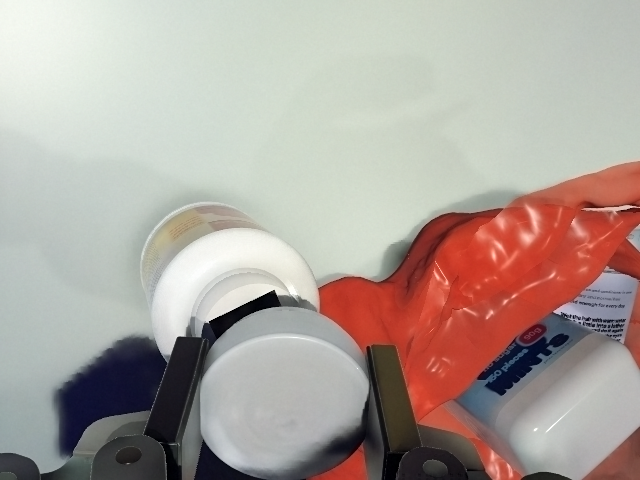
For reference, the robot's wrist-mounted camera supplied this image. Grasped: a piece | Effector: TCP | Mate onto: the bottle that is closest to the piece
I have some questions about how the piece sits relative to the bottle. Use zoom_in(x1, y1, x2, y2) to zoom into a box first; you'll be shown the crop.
zoom_in(140, 180, 440, 480)
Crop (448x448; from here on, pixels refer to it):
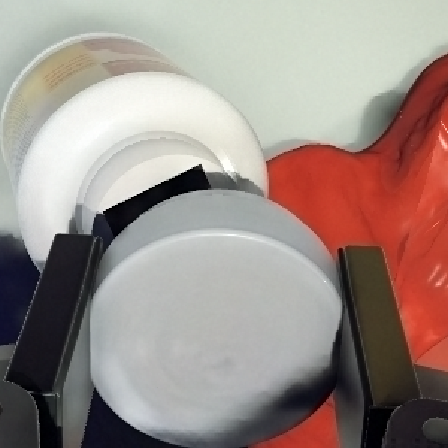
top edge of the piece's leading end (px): (216, 189)
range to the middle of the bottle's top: 18.4 cm
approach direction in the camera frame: [-0.33, -0.20, 0.92]
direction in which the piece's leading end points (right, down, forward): [-0.04, -0.38, 0.92]
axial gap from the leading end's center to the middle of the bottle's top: 33 mm
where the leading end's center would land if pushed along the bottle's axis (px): (171, 221)
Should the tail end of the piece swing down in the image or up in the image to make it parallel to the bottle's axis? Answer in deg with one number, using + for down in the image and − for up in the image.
-10
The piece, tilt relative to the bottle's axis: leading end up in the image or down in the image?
up
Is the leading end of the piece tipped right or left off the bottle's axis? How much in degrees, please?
right, 16 degrees
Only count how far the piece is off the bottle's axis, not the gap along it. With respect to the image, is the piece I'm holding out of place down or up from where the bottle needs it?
up
